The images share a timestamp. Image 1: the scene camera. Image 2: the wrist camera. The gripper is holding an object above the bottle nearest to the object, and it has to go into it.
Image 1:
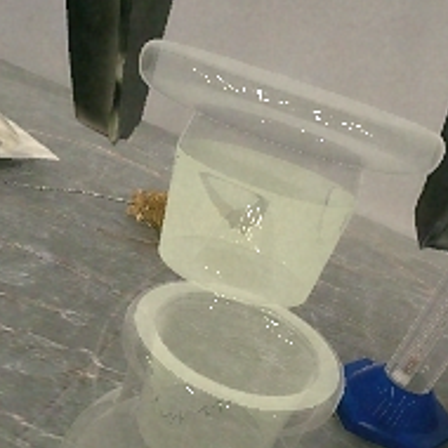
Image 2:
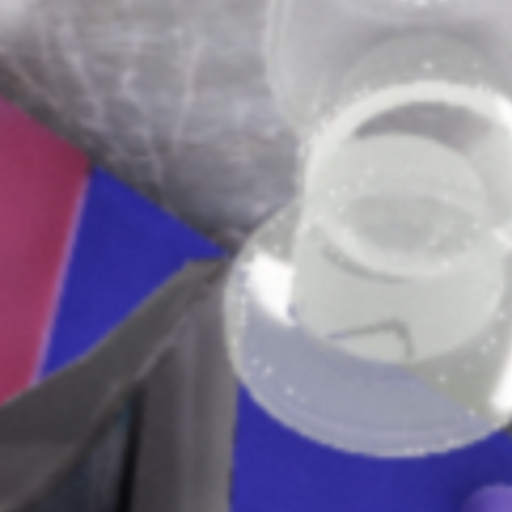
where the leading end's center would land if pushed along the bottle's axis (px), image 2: (394, 168)
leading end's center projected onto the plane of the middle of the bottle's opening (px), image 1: (215, 320)
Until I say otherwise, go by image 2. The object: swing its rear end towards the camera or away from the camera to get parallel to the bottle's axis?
away
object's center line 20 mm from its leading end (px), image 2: (396, 314)
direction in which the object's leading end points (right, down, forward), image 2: [-0.03, -0.54, 0.84]
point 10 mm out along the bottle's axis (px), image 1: (263, 279)
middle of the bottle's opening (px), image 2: (427, 183)
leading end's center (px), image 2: (395, 211)
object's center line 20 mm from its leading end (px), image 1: (285, 121)
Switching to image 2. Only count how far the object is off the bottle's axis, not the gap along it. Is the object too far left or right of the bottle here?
left
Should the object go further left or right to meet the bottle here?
right
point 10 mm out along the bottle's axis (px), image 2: (430, 233)
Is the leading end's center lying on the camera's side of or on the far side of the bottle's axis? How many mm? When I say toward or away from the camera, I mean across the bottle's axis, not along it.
camera's side, 2.8 mm
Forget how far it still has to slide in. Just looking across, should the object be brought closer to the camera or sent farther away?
farther away
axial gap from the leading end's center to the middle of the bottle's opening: 8.9 mm
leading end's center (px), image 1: (234, 268)
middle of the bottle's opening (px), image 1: (239, 338)
